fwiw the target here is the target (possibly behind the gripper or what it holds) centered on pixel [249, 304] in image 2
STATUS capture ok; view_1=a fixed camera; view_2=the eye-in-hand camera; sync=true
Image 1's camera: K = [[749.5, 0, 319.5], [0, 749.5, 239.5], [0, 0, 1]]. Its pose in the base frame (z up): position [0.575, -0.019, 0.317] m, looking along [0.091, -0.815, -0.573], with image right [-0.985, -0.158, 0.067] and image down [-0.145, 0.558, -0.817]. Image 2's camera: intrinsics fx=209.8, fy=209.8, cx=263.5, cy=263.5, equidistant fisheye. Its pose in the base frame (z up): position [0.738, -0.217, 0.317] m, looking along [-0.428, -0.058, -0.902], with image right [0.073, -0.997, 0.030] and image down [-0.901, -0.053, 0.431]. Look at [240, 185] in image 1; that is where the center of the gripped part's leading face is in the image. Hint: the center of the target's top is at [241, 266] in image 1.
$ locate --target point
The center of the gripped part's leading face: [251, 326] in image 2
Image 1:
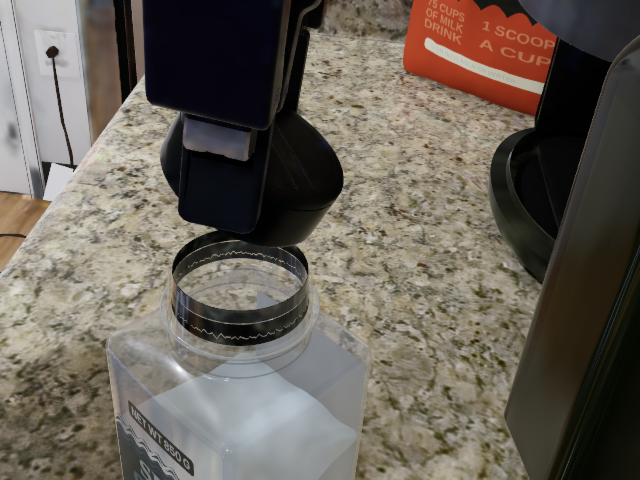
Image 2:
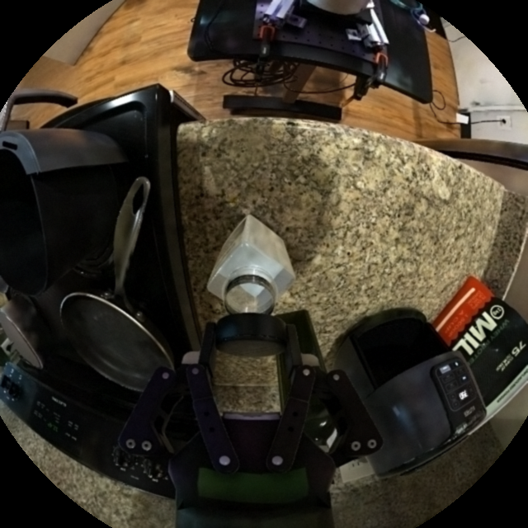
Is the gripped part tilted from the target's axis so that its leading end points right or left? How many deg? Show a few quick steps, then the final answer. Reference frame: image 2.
Leading end at [251, 326]
10 mm back along its center line: [251, 338]
If it were straight, that would be at [250, 335]
The difference has a component of 0.2 px right
At about 1.31 px/mm, that's 0.2 / 1.31 = 0.2 mm
Its tail end leans asin(0.2 / 10) = 1° that way, so its leading end points left
=> 1 degree left
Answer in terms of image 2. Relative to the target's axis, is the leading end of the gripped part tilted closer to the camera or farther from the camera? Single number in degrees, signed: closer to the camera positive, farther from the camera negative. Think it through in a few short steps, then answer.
If it were straight, the gripped part would be seen about 43° from end-on
It's seen about 69° from end-on
Its tail end leans 69 - 43 = 26° farther from the camera, so its leading end points closer to the camera
=> 26
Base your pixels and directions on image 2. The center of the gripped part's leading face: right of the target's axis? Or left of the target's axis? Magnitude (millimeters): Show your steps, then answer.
Leading end at [251, 326], target at [249, 304]
Gap along the axis ≈ 30.6 mm
Pushed straight on, it lands at [251, 304]
Its miss has a component of 2.3 px right
Scale that way ≈ 1.1 px/mm
Offset = 2.3 / 1.1 = 2.1 mm
=> 2.1 mm right
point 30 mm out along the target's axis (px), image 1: [241, 190]
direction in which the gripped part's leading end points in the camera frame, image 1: [-0.50, 0.68, 0.54]
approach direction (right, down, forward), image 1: [-0.07, 0.82, 0.57]
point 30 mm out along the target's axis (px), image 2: [248, 326]
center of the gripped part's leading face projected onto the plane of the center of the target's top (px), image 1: [239, 262]
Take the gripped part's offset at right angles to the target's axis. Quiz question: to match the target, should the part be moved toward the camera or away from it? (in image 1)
Toward it
